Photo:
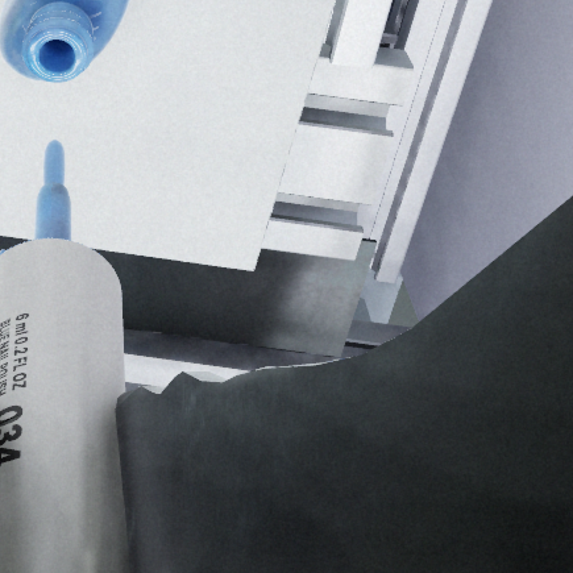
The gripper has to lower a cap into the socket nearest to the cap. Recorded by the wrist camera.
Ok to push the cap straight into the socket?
No. Swing the cap's tail end 4 degrees left, pivoting on its leading end. Shift the cap 0.0019 m left. Then push it straight in.
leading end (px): [54, 143]
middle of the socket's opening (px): [56, 56]
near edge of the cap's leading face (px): [56, 135]
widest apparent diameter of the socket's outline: 35 px
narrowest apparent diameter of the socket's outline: 32 px
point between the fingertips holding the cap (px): [54, 376]
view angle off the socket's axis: 26 degrees
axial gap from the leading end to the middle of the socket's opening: 0.0297 m
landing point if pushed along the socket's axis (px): [67, 56]
